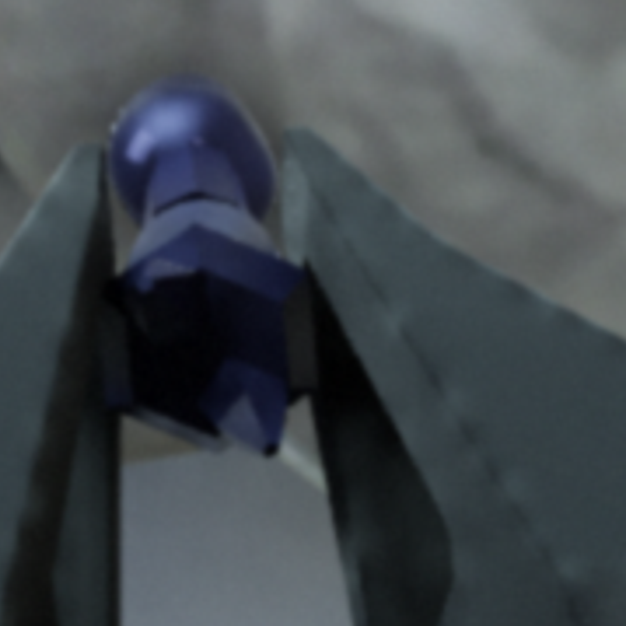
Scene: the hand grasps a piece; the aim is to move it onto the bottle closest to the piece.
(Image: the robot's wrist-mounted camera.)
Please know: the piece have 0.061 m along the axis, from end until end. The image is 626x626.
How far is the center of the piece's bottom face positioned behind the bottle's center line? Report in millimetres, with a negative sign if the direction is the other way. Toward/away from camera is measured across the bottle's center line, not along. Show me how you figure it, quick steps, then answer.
Leading end at x=203, y=271, bottle at x=199, y=245
Gap along the axis ≈ 2.2 mm
Pushed straight on, it lands at x=203, y=266
Its miss has a component of 22.0 px away from the viewer
Scale that way ≈ 6.68 px/mm
Offset = 22.0 / 6.68 = 3.3 mm
Answer: 3.3
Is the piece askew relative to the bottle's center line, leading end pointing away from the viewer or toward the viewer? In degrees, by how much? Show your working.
If it were straight, the piece would be seen about 18° from end-on
It's seen about 8° from end-on
Its rear end leans 18 - 8 = 10° toward the viewer, so its leading end points away from the viewer
Answer: Away, 10°
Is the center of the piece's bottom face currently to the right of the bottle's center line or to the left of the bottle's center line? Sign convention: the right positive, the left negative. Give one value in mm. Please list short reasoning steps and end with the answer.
Leading end at x=203, y=271, bottle at x=199, y=245
Gap along the axis ≈ 2.2 mm
Pushed straight on, it lands at x=203, y=266
Its miss has a component of 2.9 px to the right
Scale that way ≈ 7.15 px/mm
Offset = 2.9 / 7.15 = 0.4 mm
Answer: 0.4
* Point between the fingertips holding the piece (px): x=194, y=177
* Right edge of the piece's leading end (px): x=278, y=266
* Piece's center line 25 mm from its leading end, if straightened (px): x=207, y=335
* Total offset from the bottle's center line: 3.3 mm
